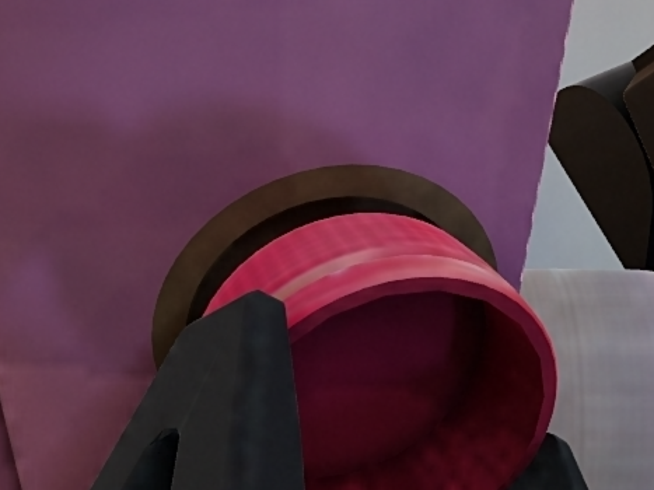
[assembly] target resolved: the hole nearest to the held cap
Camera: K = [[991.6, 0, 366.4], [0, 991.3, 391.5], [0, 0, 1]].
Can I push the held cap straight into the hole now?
No. Swing the held cap's tail end 4 degrees left and 2 degrees away from the camera, pivoting on its leading end. Move the held cap 0.0104 m away from the camera. Then slide it straight in.
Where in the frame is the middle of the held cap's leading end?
(341, 351)
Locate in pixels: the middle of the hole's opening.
(332, 326)
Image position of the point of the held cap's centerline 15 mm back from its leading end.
(383, 423)
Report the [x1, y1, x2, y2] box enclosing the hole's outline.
[185, 196, 469, 434]
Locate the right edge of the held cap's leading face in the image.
(481, 284)
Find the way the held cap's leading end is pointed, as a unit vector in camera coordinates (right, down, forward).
[-0.33, -0.58, 0.75]
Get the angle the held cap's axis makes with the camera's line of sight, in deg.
39 degrees
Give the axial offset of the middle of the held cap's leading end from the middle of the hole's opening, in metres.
0.0180 m
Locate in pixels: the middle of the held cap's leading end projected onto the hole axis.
(365, 406)
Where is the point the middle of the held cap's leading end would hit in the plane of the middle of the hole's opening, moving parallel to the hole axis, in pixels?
(308, 273)
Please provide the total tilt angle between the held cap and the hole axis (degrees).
5 degrees
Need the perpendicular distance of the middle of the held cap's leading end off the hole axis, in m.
0.0104 m
